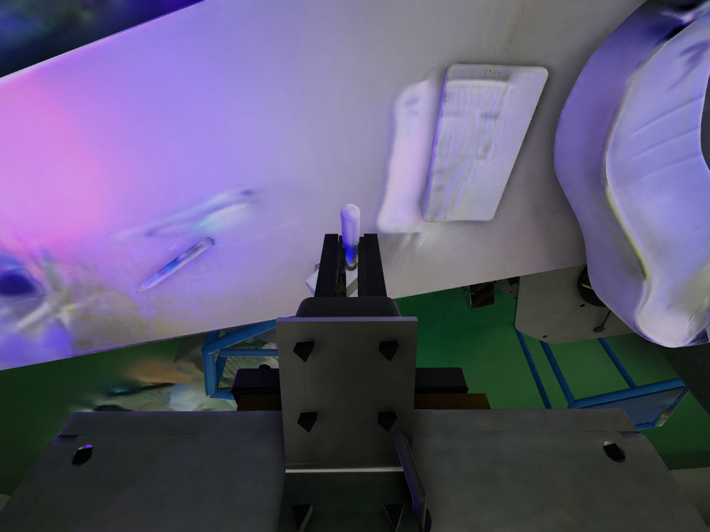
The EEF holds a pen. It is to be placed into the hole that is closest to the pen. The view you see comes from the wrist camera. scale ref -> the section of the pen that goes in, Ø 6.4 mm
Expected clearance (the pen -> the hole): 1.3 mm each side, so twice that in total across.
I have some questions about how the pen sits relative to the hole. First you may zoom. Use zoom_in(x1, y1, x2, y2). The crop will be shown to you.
zoom_in(310, 220, 410, 320)
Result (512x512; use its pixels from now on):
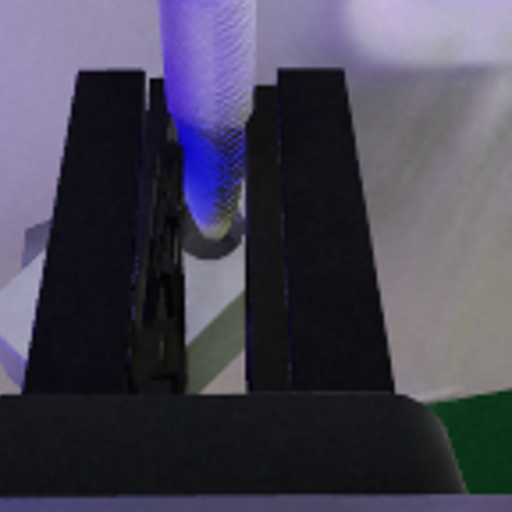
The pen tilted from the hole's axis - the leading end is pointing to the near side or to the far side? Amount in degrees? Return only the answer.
4° to the near side
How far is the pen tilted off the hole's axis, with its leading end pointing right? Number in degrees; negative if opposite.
1
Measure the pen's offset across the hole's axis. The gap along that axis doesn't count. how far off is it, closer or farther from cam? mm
closer, 7.2 mm
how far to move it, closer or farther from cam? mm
farther, 7.2 mm
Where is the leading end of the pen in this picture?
(213, 228)
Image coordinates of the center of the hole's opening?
(209, 226)
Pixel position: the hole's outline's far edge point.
(210, 192)
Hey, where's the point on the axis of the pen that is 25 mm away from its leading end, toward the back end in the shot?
(212, 140)
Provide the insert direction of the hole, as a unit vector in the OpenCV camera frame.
[-0.02, 0.28, 0.96]
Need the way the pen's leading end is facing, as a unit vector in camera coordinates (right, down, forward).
[0.00, 0.34, 0.94]
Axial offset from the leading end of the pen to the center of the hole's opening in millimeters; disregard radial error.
24.0 mm
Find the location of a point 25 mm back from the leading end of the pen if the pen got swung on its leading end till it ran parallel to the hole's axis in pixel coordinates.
(216, 156)
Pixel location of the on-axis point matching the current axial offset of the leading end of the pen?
(210, 167)
